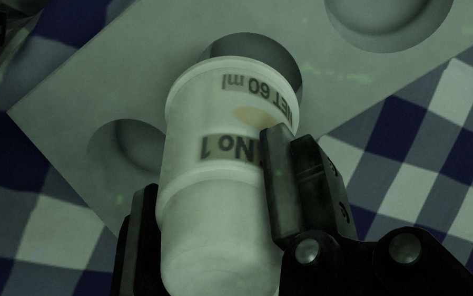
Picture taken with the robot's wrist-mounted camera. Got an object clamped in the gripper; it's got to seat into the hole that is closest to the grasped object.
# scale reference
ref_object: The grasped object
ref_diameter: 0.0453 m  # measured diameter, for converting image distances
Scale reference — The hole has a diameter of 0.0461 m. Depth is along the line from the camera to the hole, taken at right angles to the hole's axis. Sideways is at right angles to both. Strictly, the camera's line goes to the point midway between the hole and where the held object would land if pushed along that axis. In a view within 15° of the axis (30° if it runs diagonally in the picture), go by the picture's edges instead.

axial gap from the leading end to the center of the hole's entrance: 37.8 mm
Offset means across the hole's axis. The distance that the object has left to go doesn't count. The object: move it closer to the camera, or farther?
Farther
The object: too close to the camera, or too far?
Too close
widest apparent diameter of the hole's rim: 112 px
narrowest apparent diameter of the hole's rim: 106 px
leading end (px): (231, 114)
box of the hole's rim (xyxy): [191, 32, 302, 140]
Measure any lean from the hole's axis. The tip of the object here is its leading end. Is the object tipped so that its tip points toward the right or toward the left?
Its tip points toward the left.
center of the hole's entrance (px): (245, 88)
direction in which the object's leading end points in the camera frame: [0.06, -0.61, 0.79]
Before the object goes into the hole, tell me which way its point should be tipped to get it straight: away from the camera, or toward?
Away
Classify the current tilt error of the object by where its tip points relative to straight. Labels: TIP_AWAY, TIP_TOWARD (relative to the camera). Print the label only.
TIP_TOWARD
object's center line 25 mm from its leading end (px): (228, 160)
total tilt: 16 deg
